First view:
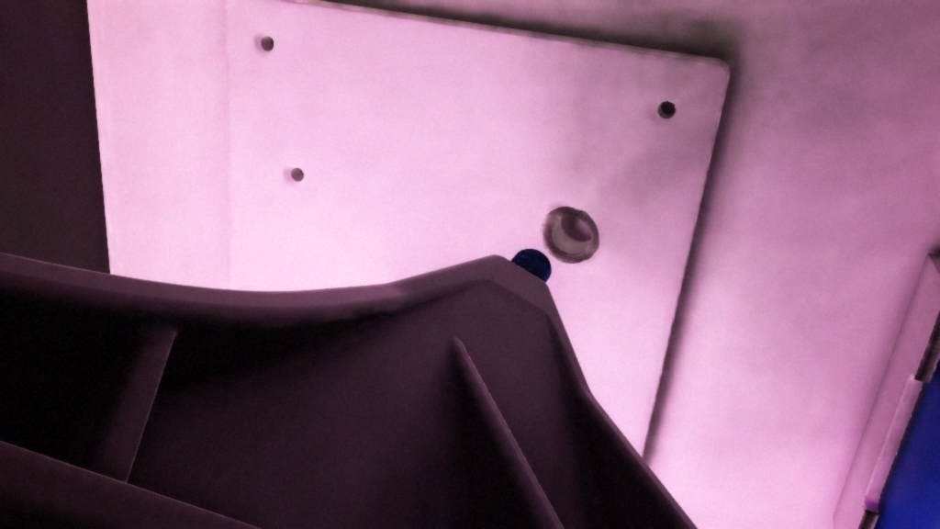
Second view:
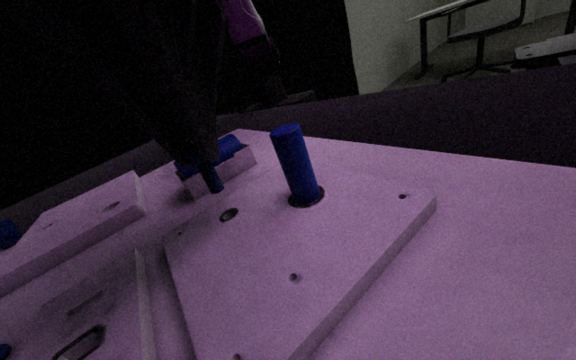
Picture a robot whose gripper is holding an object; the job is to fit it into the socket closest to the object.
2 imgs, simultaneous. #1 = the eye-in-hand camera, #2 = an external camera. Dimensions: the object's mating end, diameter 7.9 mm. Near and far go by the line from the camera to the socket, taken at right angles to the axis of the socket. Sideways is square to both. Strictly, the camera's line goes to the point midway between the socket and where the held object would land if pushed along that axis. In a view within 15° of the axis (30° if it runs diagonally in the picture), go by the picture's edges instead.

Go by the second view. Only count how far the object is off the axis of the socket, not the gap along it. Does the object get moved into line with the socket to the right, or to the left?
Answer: left
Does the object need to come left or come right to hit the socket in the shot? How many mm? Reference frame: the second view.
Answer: Left, 1.5 mm
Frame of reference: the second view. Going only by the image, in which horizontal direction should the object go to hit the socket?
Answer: Leftward
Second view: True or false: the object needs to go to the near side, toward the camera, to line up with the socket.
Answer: False
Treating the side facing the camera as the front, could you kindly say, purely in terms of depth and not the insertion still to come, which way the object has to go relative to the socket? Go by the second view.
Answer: Toward the back
